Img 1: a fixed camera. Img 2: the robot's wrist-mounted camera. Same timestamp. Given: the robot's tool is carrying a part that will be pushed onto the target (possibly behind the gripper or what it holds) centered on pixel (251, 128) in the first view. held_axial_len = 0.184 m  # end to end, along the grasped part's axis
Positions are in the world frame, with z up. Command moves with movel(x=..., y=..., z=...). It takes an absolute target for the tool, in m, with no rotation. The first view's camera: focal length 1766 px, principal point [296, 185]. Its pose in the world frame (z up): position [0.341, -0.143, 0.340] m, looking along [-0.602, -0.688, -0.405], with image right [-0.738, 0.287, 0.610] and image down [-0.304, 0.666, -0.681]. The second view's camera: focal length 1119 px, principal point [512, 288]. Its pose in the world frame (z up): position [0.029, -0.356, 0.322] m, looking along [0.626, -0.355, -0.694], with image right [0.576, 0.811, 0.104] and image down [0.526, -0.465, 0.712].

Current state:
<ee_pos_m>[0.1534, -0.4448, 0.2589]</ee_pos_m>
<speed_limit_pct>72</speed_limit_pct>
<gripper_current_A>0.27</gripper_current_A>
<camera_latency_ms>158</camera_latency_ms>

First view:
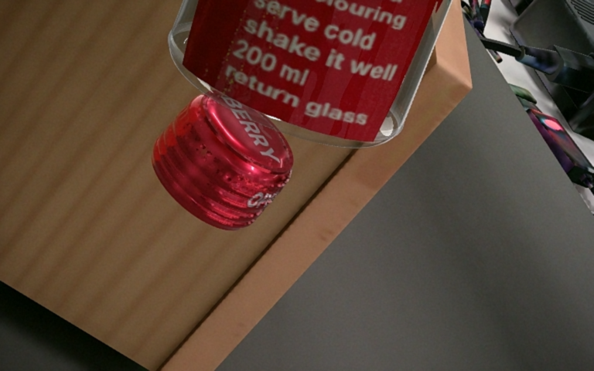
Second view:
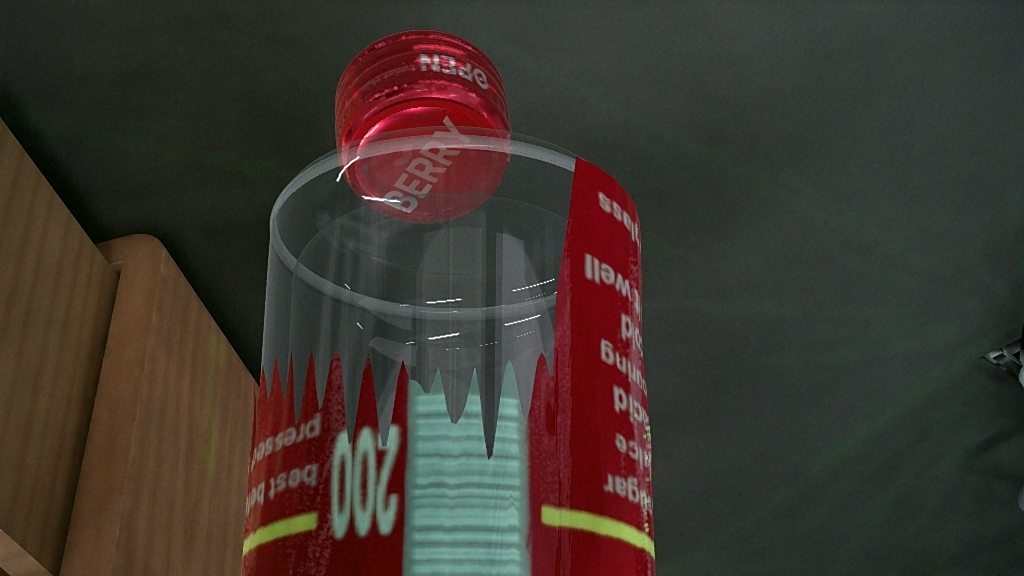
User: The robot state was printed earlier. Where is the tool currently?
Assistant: [0.1534, -0.4448, 0.2589]
